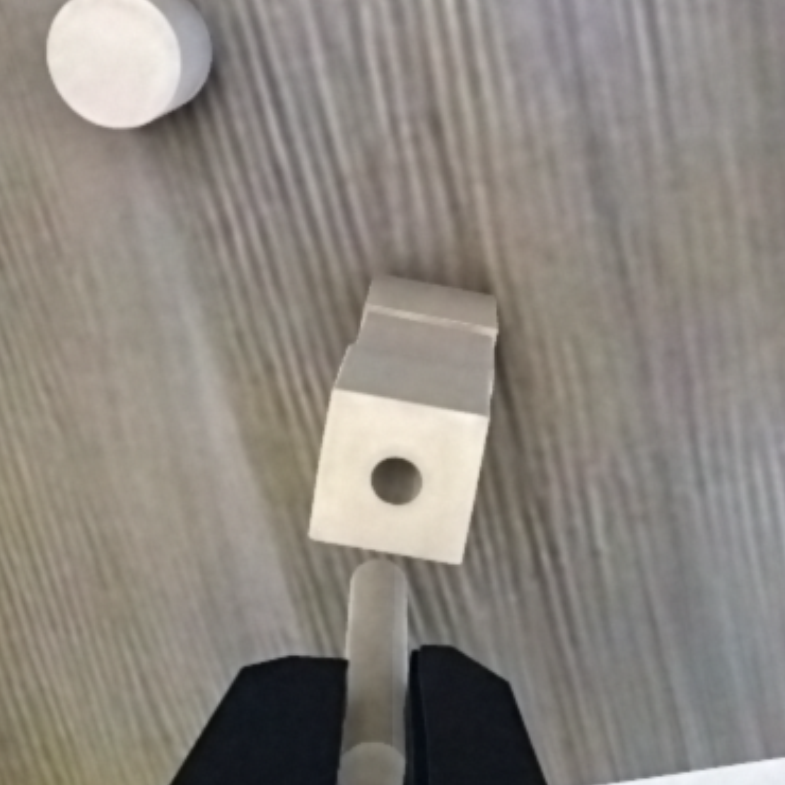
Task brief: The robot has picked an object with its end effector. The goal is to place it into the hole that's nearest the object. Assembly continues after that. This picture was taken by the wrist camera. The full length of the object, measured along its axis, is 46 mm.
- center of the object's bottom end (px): [378, 582]
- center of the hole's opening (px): [396, 481]
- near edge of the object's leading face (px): [382, 557]
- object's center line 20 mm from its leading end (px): [376, 652]
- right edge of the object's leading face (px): [405, 586]
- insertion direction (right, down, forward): [0.03, -0.29, 0.96]
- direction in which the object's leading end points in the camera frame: [-0.04, -0.27, 0.96]
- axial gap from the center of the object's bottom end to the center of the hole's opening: 32.9 mm
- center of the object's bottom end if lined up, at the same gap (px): [381, 571]
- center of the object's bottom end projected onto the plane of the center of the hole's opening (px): [393, 491]
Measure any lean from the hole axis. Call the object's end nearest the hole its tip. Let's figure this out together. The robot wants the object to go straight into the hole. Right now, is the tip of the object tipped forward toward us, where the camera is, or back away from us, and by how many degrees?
Back away from us, 2 degrees.
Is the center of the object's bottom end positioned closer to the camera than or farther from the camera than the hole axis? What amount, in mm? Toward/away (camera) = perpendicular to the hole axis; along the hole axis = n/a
2.0 mm farther
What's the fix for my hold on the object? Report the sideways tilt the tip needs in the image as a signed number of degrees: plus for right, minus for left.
4°
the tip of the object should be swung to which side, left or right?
right
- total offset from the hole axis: 2.1 mm
